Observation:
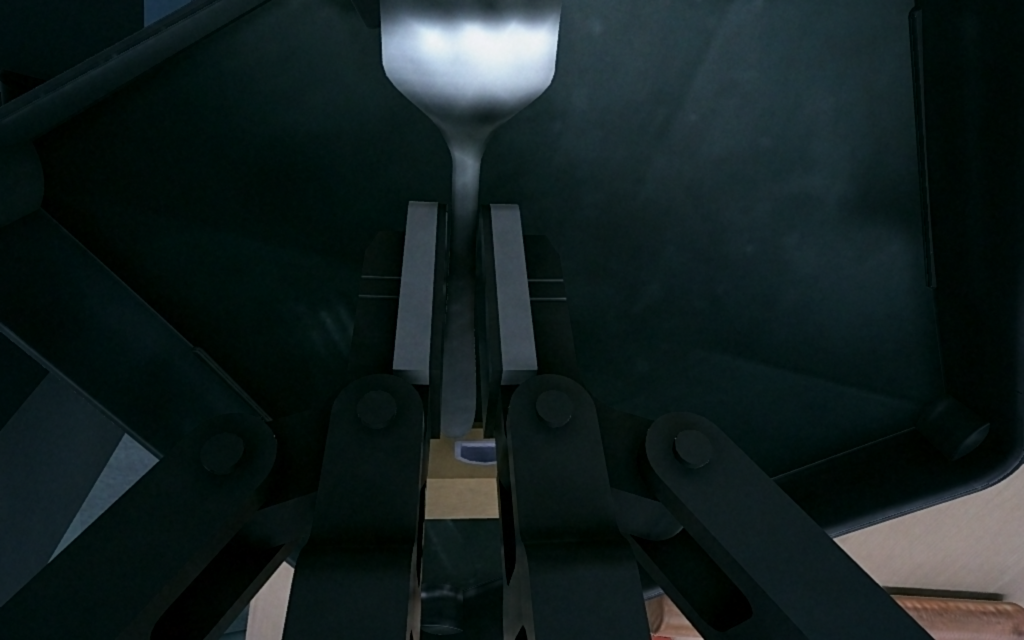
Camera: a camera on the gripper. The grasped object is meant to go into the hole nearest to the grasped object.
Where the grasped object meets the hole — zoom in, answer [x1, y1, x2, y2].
[330, 360, 510, 540]
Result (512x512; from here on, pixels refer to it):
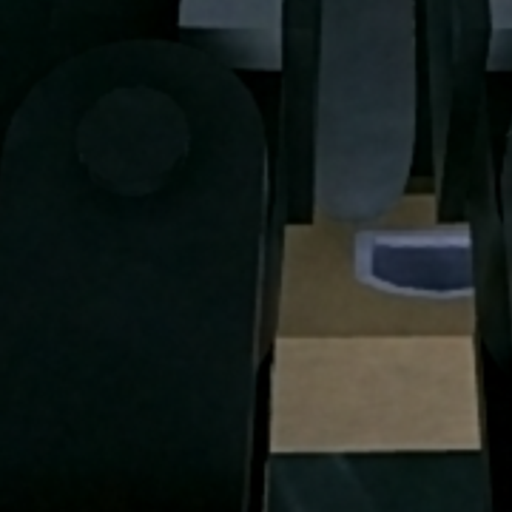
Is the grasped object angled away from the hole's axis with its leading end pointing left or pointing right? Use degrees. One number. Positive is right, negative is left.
1.0
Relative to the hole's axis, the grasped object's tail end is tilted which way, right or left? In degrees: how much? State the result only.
left, 1.0 degrees
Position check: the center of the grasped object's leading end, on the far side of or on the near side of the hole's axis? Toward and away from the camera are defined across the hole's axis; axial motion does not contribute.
far side
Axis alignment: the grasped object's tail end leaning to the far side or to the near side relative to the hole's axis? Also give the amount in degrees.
far side, 0.4 degrees
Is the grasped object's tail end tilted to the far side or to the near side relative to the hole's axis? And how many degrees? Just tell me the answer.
far side, 0.4 degrees
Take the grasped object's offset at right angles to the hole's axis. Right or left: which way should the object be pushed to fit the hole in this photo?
It should be pushed to the right.
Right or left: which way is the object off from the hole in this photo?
It's off to the left.
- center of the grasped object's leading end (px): (356, 215)
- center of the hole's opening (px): (439, 264)
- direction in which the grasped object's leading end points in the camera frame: [-0.10, 0.57, 0.82]
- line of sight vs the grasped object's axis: 23.9 degrees
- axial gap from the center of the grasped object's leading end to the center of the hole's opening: 4 mm
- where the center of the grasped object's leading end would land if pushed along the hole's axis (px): (354, 228)
